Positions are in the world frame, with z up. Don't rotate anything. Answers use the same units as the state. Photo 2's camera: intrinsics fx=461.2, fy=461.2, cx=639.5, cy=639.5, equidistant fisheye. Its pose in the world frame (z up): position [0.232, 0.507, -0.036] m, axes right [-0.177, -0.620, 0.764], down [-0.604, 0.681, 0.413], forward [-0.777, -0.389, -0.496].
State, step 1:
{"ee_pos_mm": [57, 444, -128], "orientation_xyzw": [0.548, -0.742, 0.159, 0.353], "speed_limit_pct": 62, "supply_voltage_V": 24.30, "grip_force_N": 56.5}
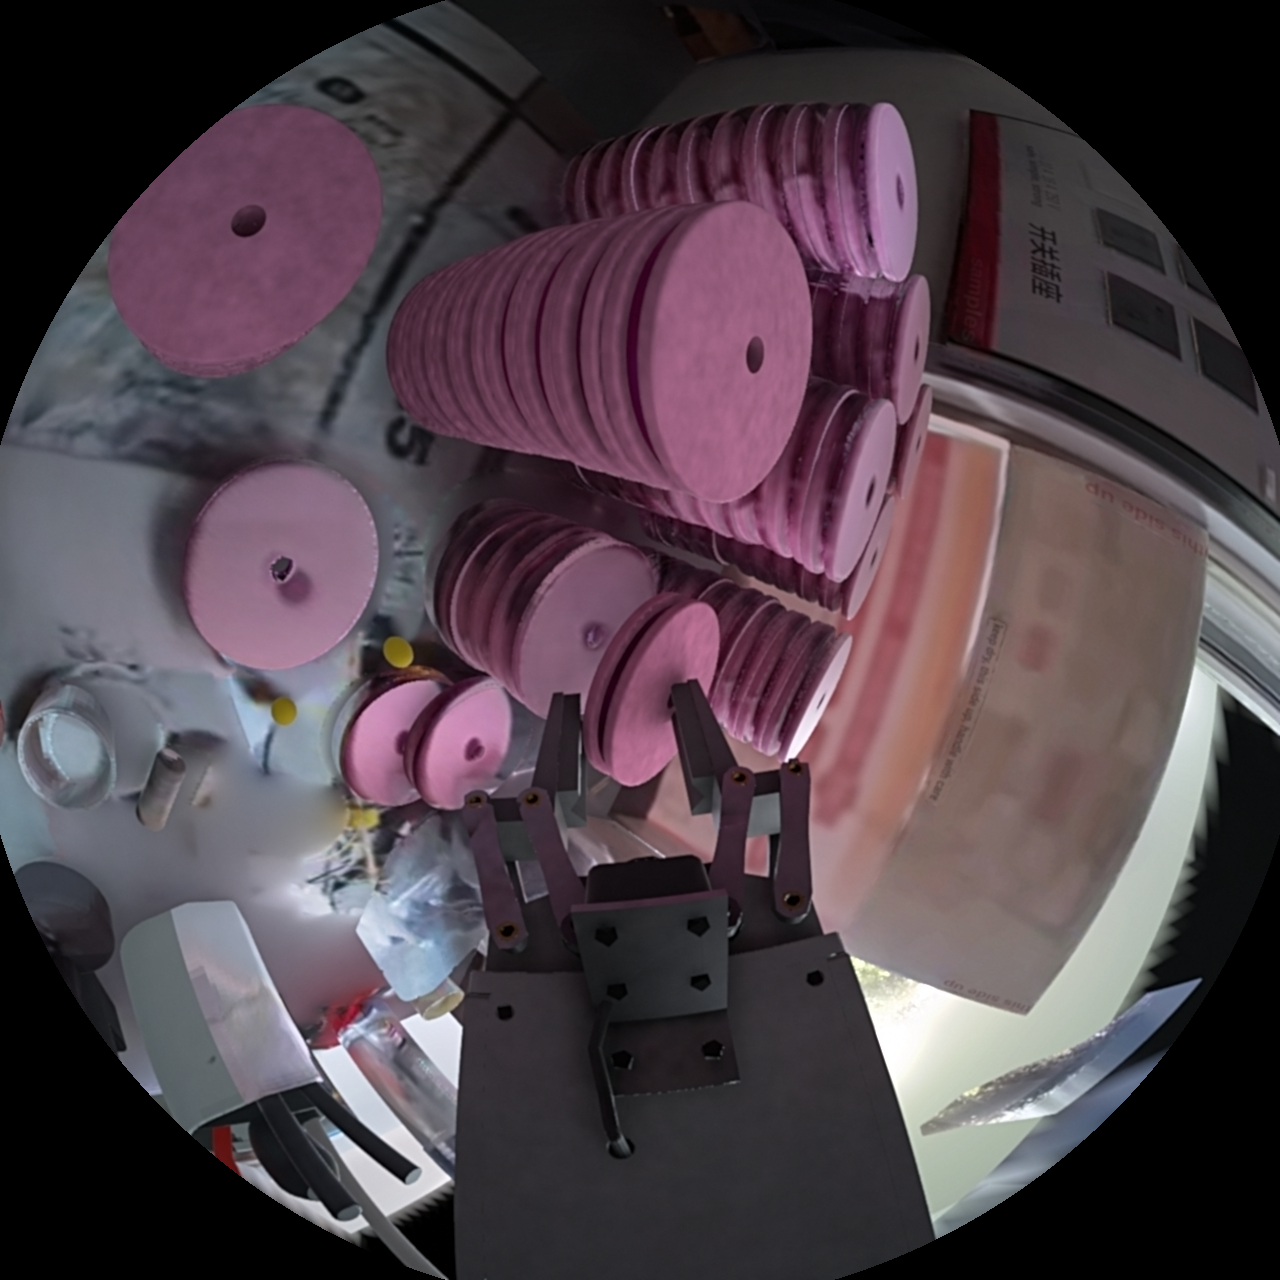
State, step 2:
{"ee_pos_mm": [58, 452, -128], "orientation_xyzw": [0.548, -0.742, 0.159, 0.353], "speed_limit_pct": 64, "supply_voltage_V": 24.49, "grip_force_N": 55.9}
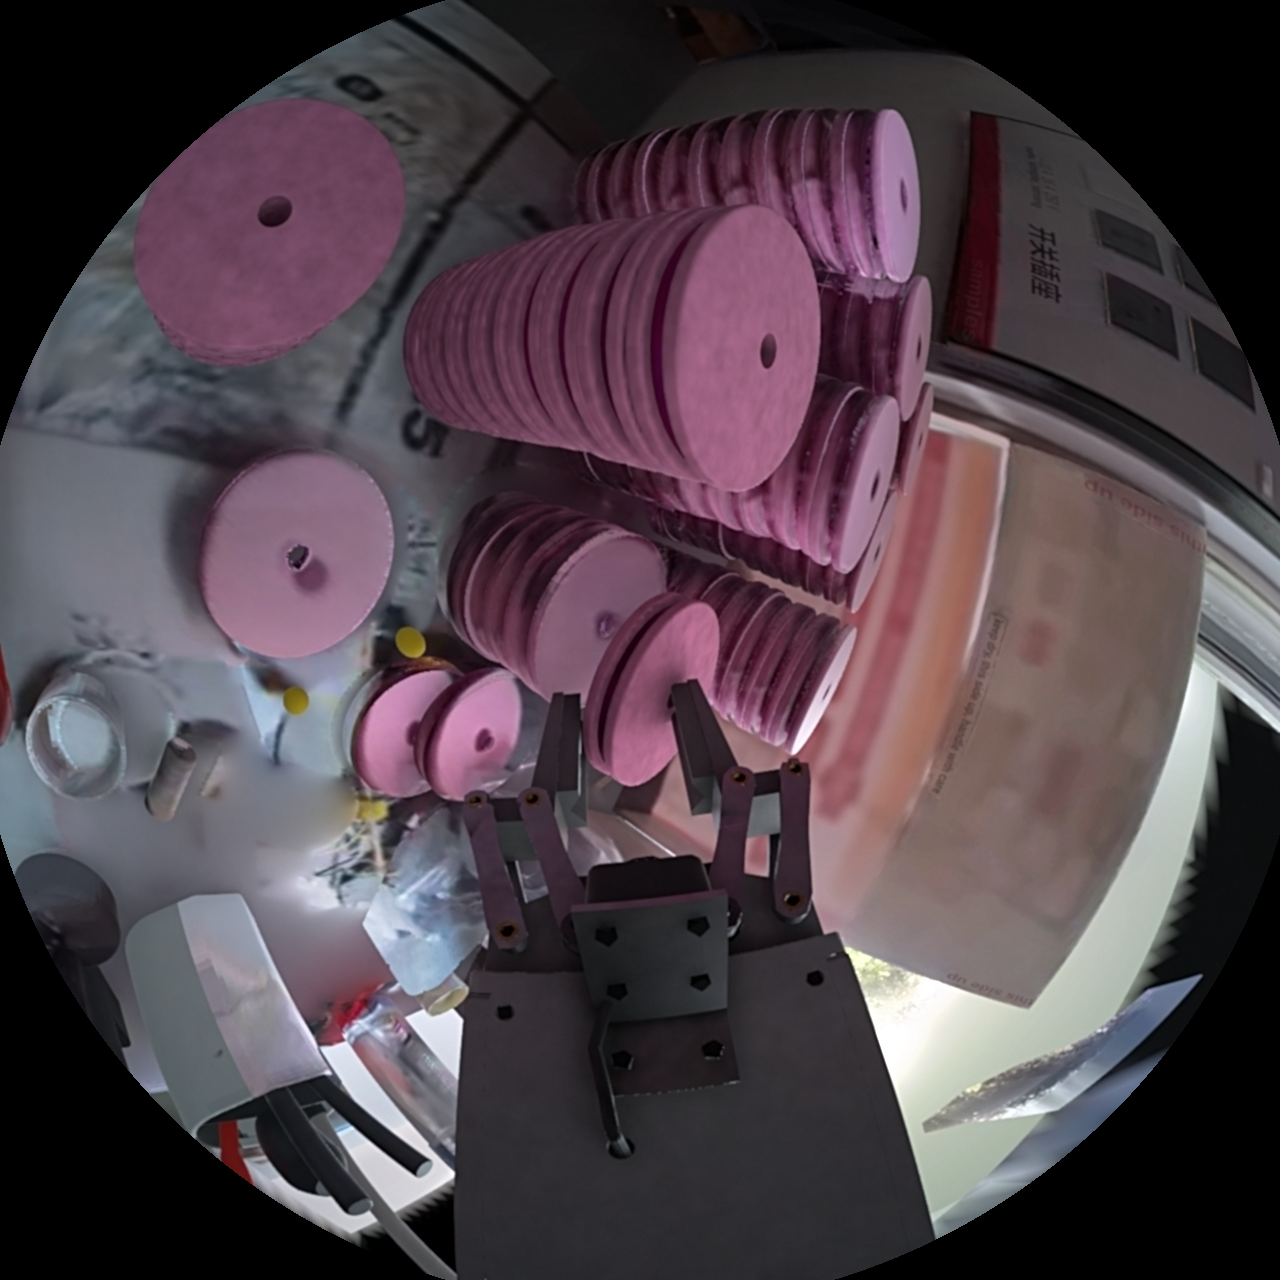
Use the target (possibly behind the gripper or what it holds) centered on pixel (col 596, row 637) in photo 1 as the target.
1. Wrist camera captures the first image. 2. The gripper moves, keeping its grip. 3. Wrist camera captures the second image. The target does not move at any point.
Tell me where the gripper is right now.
[58, 452, -128]
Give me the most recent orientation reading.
[0.548, -0.742, 0.159, 0.353]
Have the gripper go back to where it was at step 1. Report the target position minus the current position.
[-1, -8, 0]
